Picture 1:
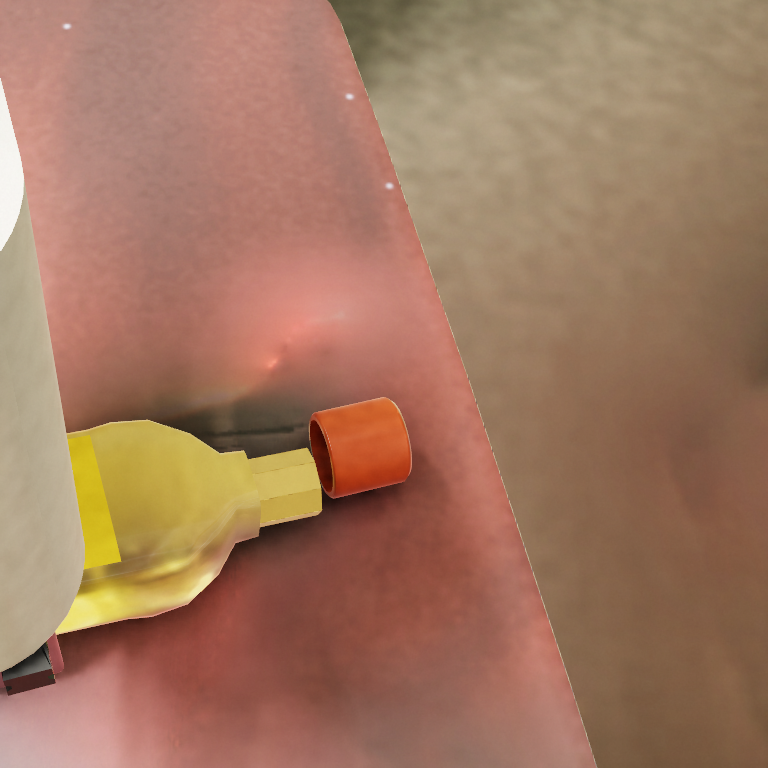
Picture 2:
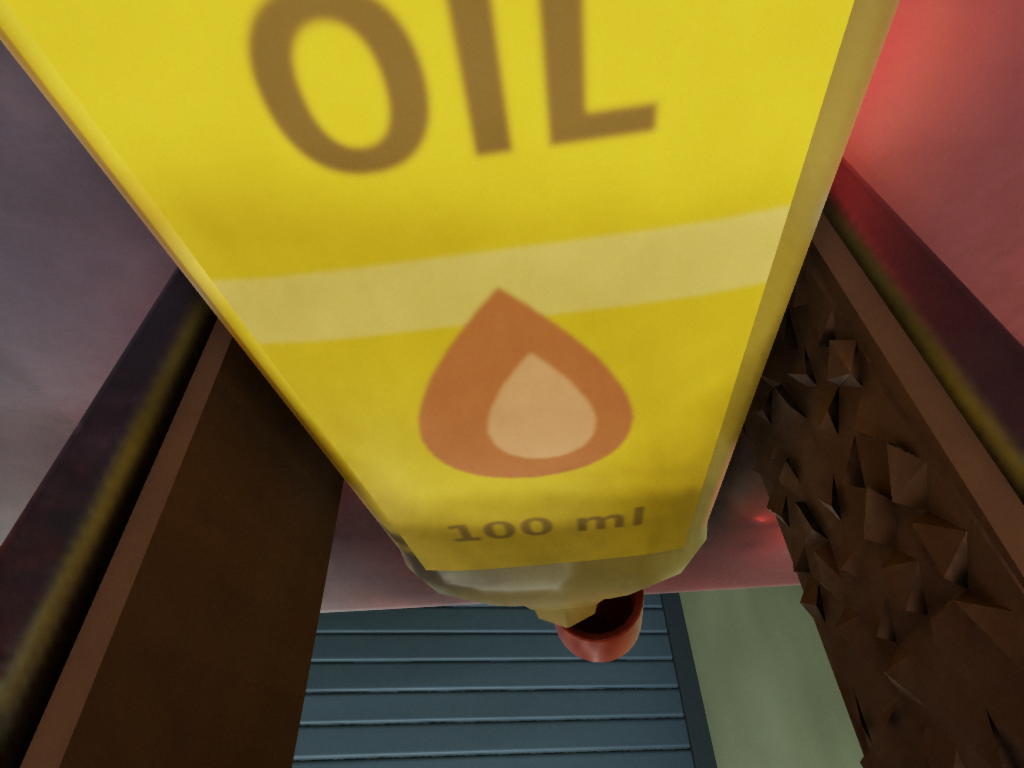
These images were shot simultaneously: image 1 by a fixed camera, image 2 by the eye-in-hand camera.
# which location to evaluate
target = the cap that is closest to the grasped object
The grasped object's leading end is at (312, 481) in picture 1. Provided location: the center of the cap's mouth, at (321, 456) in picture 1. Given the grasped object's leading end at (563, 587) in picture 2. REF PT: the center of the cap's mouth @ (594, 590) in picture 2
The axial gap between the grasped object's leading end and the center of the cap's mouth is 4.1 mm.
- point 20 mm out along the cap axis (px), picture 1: (237, 475)
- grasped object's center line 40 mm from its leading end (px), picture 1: (138, 516)
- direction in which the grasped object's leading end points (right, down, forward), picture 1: [0.95, -0.18, 0.27]
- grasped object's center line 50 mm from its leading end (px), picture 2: (543, 473)
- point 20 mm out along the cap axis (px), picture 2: (590, 554)
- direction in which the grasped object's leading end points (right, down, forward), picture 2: [0.13, 0.59, 0.80]
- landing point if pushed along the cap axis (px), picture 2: (565, 593)
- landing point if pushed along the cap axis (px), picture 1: (329, 477)
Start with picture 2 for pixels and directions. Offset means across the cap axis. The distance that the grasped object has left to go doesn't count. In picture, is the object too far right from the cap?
No
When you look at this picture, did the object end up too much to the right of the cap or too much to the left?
left
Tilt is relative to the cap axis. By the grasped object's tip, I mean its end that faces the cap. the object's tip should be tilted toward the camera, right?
yes
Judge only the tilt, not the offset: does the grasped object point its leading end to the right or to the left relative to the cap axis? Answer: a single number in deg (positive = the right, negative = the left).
-1
